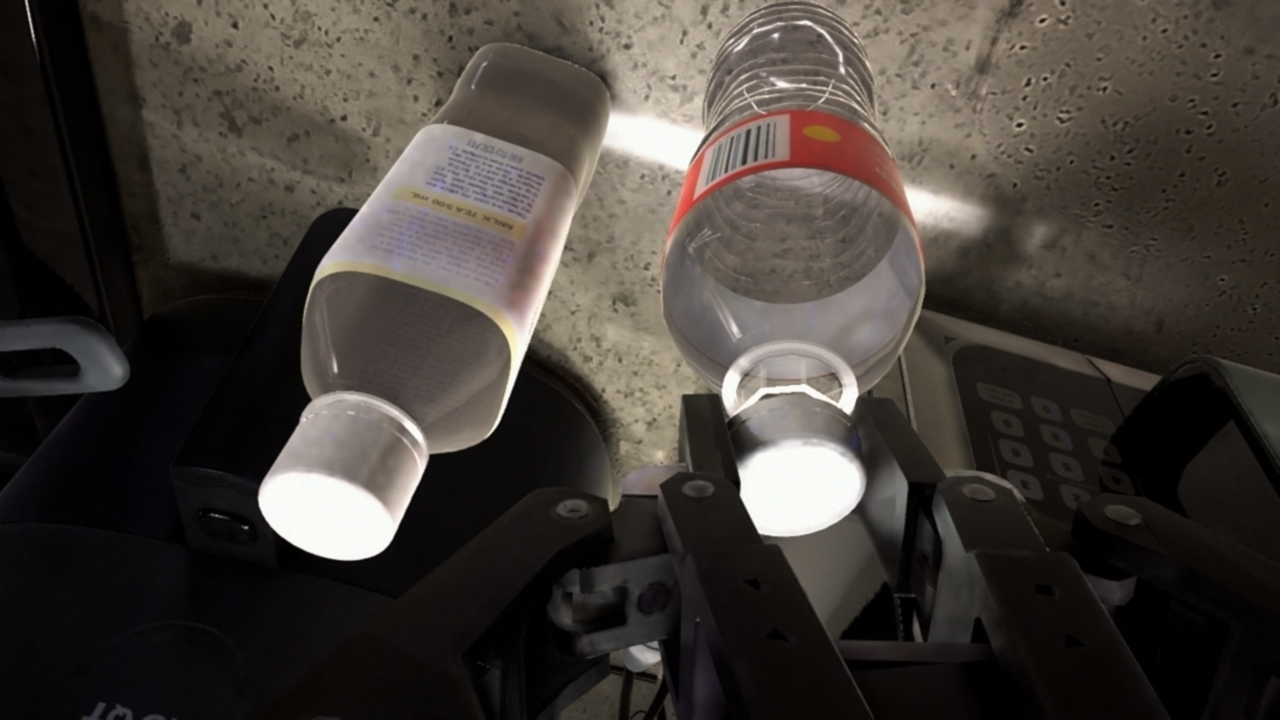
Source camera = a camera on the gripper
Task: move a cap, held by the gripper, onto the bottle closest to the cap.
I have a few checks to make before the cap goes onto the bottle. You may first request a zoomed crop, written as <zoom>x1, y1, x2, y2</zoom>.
<zoom>640, 310, 890, 560</zoom>
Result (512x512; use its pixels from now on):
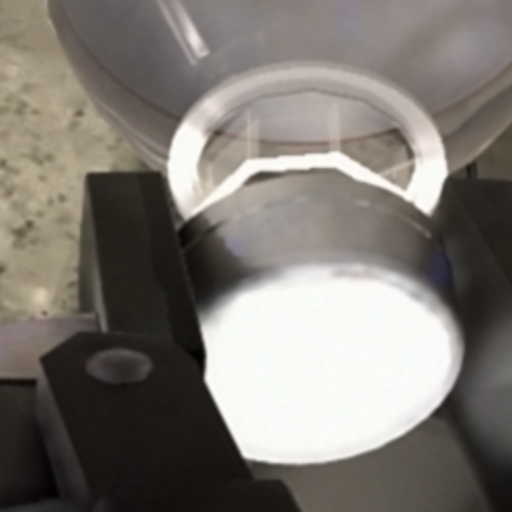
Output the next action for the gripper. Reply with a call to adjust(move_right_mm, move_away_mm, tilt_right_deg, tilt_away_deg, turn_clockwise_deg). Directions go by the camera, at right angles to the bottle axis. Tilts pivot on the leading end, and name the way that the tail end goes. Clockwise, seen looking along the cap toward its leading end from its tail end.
adjust(0.9, 4.1, -8, 0, 0)
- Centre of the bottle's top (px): (305, 237)
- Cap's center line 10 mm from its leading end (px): (312, 360)
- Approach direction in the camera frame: [0.13, -0.63, 0.76]
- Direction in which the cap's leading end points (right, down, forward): [-0.01, -0.63, 0.78]
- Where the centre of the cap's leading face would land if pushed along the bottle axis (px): (296, 207)
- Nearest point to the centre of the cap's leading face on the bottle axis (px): (306, 312)
